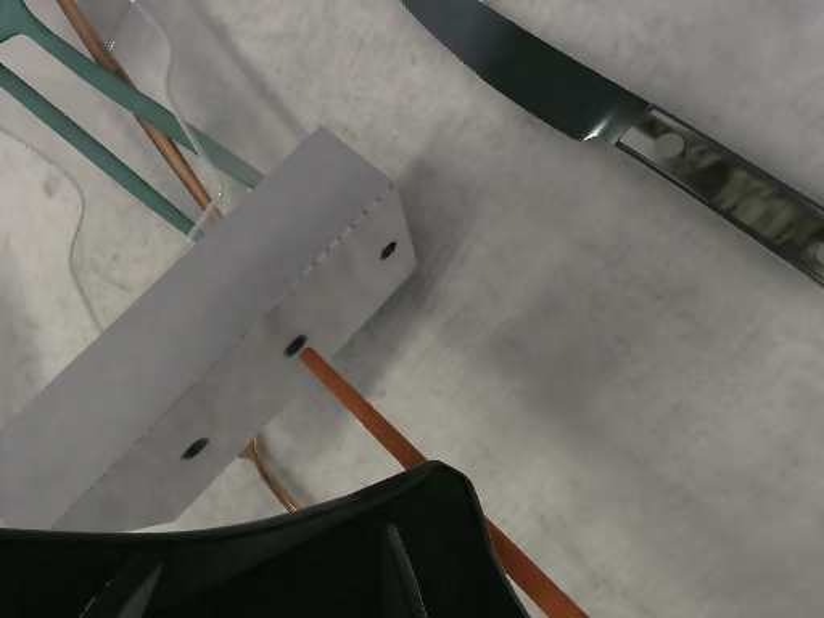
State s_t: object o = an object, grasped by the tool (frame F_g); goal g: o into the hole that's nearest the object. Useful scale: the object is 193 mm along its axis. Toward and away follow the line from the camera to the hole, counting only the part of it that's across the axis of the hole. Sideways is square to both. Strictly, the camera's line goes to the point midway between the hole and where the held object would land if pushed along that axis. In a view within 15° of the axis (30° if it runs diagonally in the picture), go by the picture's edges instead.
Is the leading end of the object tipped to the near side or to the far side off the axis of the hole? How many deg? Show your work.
If it were straight, the object would be seen about 68° from end-on
It's seen about 67° from end-on
Its rear end leans 68 - 67 = 1° to the near side, so its leading end points to the far side
So: far side, 1°
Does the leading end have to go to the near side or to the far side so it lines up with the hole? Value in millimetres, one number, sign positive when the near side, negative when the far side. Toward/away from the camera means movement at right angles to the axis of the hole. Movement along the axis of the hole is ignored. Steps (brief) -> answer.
Leading end at (304, 352), hole at (295, 346)
Gap along the axis ≈ 4.4 mm
Pushed straight in, it lands at (294, 342)
Its miss has a component of 3.4 px to the near side
Scale that way ≈ 1.3 px/mm
Offset = 3.4 / 1.3 = 2.6 mm
So: -2.6
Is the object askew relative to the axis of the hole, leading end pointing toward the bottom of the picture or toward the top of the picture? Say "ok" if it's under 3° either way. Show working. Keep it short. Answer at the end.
Leading end at (304, 352)
50 mm back along its center line: (427, 475)
If it were straight, that would be at (428, 474)
The difference has a component of 1.7 px toward the bottom of the picture
At about 3.83 px/mm, that's 1.7 / 3.83 = 0.4 mm
Its rear end leans asin(0.4 / 50) = 0° that way
So: ok
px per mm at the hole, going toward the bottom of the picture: 3.4
